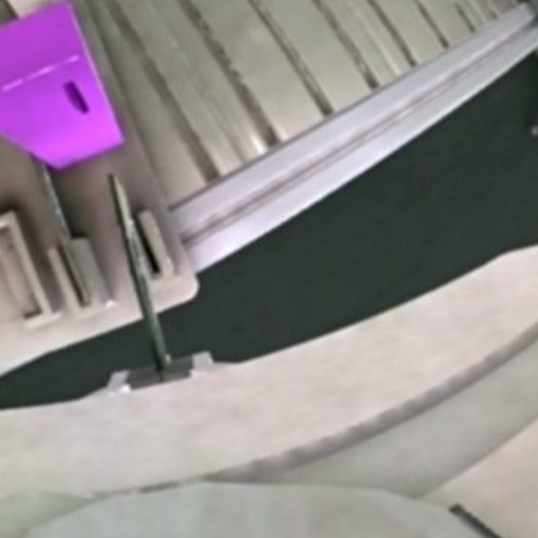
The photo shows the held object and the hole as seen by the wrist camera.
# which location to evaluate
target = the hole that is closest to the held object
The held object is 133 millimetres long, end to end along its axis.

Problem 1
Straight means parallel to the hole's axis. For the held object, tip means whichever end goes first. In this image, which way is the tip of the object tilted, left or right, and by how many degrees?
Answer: Right, 8.1 degrees
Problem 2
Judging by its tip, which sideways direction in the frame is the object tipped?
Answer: Right
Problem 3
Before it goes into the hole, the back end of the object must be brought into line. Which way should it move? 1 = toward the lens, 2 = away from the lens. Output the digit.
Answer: 2
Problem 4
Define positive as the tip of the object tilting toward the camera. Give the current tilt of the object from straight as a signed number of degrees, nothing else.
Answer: -1.7
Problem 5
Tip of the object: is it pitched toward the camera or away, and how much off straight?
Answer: Away, 1.7°
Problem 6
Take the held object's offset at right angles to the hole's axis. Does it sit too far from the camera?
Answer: Yes.
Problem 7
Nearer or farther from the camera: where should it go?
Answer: nearer
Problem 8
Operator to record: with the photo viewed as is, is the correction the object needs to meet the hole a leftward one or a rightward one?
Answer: Leftward
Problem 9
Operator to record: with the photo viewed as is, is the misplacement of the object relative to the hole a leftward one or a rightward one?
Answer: Rightward
